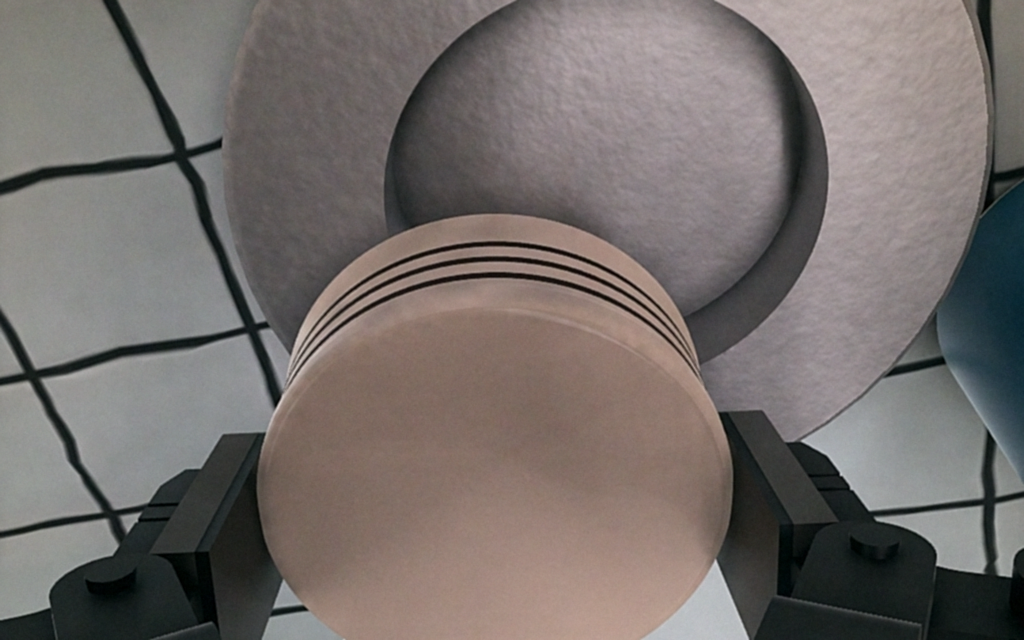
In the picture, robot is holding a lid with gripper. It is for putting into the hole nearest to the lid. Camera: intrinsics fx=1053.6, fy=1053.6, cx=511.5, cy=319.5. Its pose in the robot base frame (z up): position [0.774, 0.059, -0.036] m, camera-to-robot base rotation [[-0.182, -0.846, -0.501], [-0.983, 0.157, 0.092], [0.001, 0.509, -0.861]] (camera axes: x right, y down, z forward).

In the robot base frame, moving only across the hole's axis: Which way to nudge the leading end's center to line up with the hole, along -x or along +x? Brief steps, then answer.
Move right ≈ 18.8 mm, along [-0.11, -0.99, 0.00]
Move farther from the camera ≈ -25.8 mm, along [-0.99, 0.11, 0.00]
x: 18.8 × -0.11 + -25.8 × -0.99 = 23.5 mm
Answer: +x

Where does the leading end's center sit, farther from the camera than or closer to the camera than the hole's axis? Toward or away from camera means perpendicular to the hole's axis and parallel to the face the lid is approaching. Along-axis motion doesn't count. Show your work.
Leading end at [494, 403], hole at [605, 205]
Gap along the axis ≈ 13.8 mm
Pushed straight in, it lands at [495, 355]
Its miss has a component of 142.3 px farther from the camera
Scale that way ≈ 5.52 px/mm
Offset = 142.3 / 5.52 = 25.8 mm
Answer: farther

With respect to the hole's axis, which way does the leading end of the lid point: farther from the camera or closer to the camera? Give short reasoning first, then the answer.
If it were straight, the lid would be seen about 35° from end-on
It's seen about 33° from end-on
Its rear end leans 35 - 33 = 2° closer to the camera, so its leading end points farther from the camera
Answer: farther

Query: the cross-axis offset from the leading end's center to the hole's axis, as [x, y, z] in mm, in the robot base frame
[23.5, -21.5, 0.0]

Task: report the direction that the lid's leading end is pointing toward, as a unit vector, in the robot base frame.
[-0.04, 0.03, -1.00]

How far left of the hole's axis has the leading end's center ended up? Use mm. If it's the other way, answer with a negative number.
+18.8

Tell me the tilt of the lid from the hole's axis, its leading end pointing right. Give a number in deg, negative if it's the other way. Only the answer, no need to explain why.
-2

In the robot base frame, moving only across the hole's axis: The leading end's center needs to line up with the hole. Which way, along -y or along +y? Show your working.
Move right ≈ 18.8 mm, along [-0.11, -0.99, 0.00]
Move farther from the camera ≈ -25.8 mm, along [-0.99, 0.11, 0.00]
y: 18.8 × -0.99 + -25.8 × 0.11 = -21.5 mm
Answer: -y

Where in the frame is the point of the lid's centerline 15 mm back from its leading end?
[495, 461]

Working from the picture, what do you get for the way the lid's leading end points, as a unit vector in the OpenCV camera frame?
[-0.02, -0.47, 0.88]

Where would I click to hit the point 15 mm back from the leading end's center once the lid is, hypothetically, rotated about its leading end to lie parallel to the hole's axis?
[493, 464]
